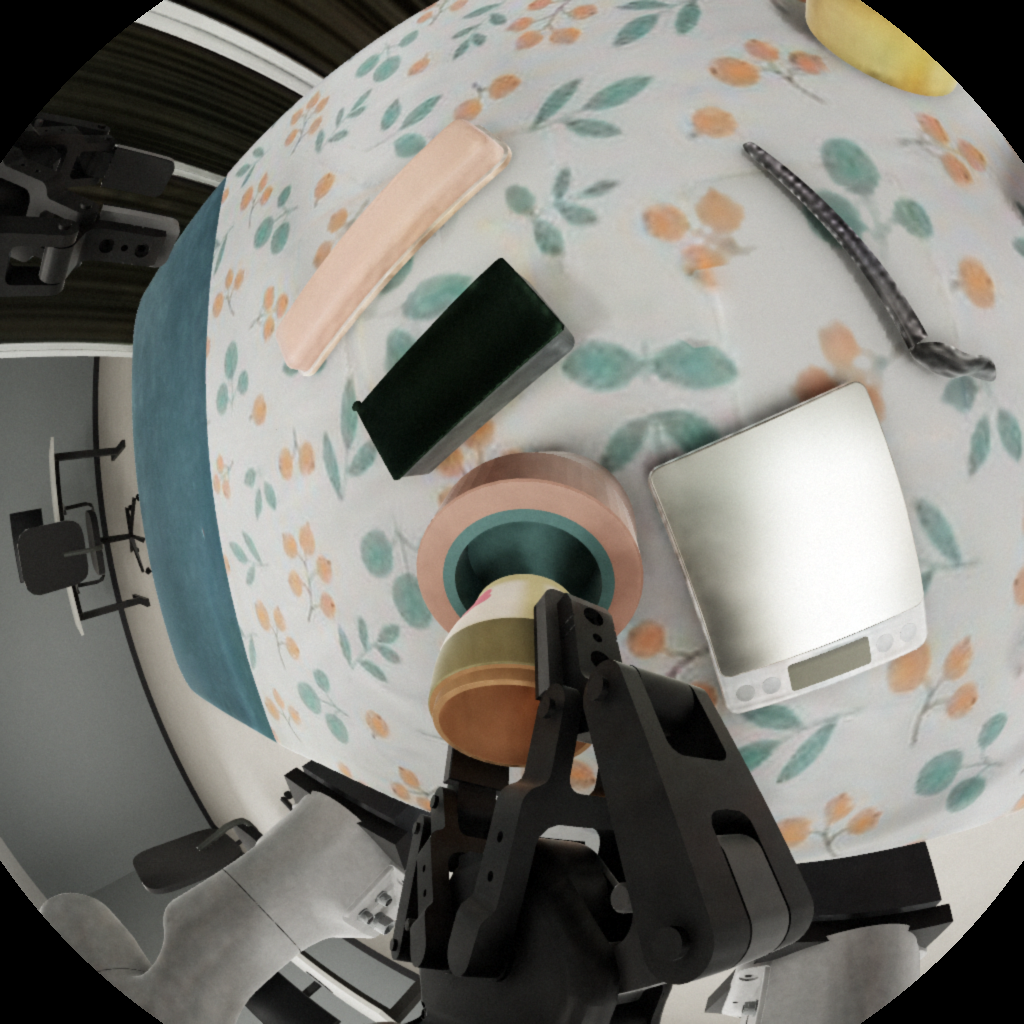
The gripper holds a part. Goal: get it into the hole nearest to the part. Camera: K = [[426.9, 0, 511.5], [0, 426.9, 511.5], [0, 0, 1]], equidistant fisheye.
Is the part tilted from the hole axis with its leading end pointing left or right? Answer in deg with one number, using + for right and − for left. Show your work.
Leading end at (526, 612)
50 mm back along its center line: (516, 715)
If it were straight, that would be at (511, 711)
The difference has a component of 5.8 px right
At about 3.2 px/mm, that's 5.8 / 3.2 = 1.8 mm
Its rear end leans asin(1.8 / 50) = 2° that way, so its leading end points left
Answer: -2
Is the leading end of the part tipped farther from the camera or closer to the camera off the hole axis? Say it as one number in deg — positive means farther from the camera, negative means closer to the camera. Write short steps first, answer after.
Leading end at (526, 612)
50 mm back along its center line: (516, 715)
If it were straight, that would be at (511, 711)
The difference has a component of 3.4 px farther from the camera
At about 1.83 px/mm, that's 3.4 / 1.83 = 1.9 mm
Its rear end leans asin(1.9 / 50) = 2° that way, so its leading end points closer to the camera
Answer: -2
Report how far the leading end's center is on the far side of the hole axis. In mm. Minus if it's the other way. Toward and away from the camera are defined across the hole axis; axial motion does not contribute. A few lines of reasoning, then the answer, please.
Leading end at (526, 612), hole at (527, 587)
Gap along the axis ≈ 3.0 mm
Pushed straight in, it lands at (526, 608)
Its miss has a component of 20.6 px farther from the camera
Scale that way ≈ 1.97 px/mm
Offset = 20.6 / 1.97 = 10.5 mm
Answer: 10.5
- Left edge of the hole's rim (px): (455, 576)
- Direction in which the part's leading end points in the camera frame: [0.09, -0.48, 0.88]
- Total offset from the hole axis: 10.5 mm
